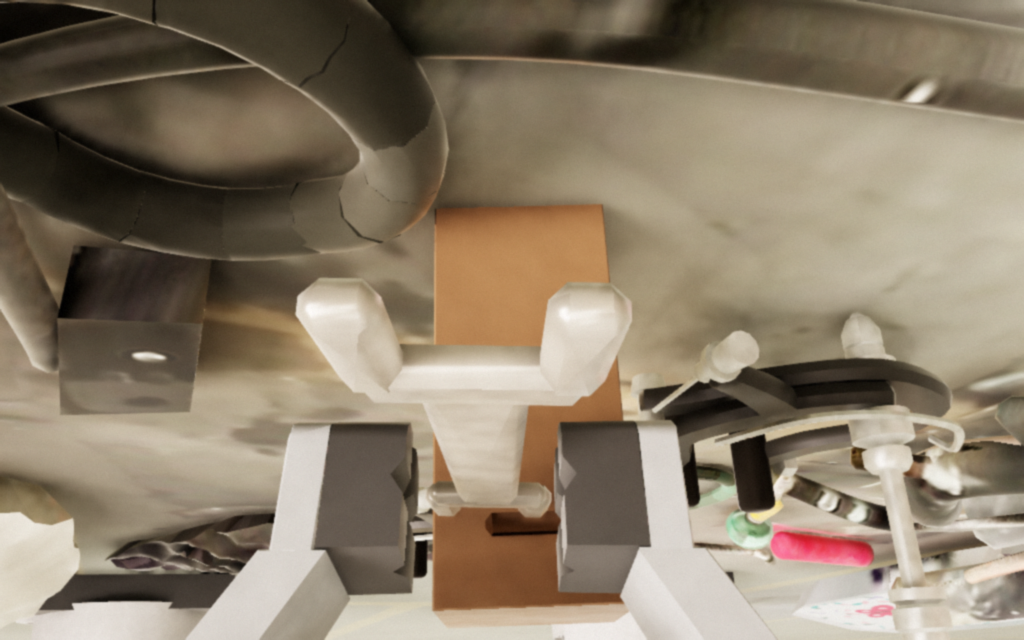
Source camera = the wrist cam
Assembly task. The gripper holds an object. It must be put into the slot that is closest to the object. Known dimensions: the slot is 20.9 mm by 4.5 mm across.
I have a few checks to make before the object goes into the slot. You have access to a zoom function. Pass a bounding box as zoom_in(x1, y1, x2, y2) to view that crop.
zoom_in(360, 290, 660, 590)
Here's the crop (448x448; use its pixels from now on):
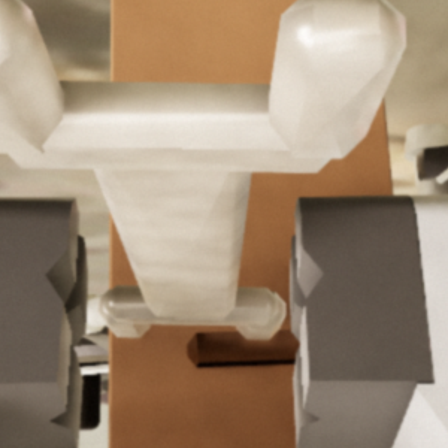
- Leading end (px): [193, 324]
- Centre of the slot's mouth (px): [266, 347]
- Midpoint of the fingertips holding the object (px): [187, 213]
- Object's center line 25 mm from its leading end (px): [189, 293]
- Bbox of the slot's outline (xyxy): [187, 327, 346, 367]
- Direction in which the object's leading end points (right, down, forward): [-0.01, 0.34, 0.94]
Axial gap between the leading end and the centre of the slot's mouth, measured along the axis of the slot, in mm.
Can't tell exactly from nearly end-on: roughly 10 to 28 mm. A side view would help.
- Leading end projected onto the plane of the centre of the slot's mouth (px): [196, 353]
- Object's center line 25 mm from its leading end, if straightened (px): [188, 270]
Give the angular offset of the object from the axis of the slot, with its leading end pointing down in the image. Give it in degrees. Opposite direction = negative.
-5
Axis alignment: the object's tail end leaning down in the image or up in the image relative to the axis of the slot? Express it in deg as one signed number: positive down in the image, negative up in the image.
+5
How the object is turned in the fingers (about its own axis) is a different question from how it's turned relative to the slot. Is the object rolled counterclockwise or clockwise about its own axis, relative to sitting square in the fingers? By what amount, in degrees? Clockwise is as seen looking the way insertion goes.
1° clockwise
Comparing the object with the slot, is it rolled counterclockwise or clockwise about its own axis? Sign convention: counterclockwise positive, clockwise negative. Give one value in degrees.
-3
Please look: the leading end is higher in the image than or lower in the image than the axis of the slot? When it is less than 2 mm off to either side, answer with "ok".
ok
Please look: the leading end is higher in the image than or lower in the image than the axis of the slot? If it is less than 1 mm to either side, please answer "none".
none
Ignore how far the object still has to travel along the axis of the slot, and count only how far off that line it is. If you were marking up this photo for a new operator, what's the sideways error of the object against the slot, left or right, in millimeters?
Left, 9.2 mm
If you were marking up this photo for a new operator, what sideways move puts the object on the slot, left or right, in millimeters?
Right, 9.2 mm
